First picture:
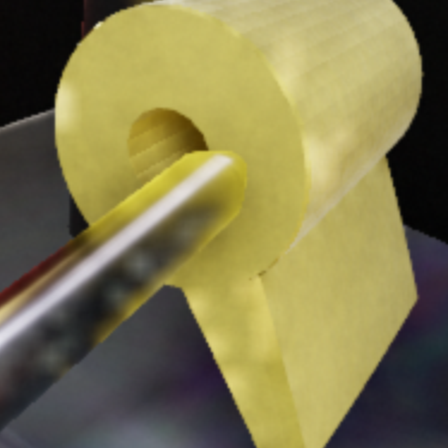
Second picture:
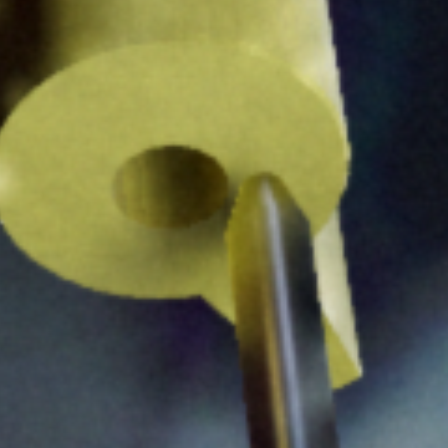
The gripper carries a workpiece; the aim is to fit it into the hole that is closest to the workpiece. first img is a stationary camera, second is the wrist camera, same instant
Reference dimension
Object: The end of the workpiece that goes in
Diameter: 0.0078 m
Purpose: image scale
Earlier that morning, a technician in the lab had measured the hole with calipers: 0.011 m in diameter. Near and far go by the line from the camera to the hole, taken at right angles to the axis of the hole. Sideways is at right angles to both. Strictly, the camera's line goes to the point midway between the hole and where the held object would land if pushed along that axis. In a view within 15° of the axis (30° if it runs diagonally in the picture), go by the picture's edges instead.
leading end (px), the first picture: (230, 168)
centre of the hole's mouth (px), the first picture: (167, 155)
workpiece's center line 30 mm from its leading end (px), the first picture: (47, 321)
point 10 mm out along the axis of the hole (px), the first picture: (115, 184)
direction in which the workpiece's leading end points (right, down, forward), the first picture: [0.62, -0.42, 0.66]
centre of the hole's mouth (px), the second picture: (170, 189)
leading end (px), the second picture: (262, 186)
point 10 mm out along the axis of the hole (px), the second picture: (178, 278)
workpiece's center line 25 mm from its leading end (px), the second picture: (292, 433)
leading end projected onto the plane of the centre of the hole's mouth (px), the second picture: (260, 176)
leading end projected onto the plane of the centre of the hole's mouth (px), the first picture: (236, 165)
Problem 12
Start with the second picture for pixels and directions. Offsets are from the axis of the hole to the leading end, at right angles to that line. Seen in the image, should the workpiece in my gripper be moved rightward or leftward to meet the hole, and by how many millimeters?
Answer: Leftward, 9 mm
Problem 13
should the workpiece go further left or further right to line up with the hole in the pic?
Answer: further left
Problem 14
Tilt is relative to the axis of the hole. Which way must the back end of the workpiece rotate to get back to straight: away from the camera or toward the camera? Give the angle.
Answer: Toward the camera, 5°
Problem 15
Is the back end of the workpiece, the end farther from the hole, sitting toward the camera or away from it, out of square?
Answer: Away from it
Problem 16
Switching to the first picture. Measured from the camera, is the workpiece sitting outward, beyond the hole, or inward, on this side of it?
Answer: Inward
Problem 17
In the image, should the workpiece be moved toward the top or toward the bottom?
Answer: Top
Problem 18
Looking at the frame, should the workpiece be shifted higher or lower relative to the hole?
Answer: Higher
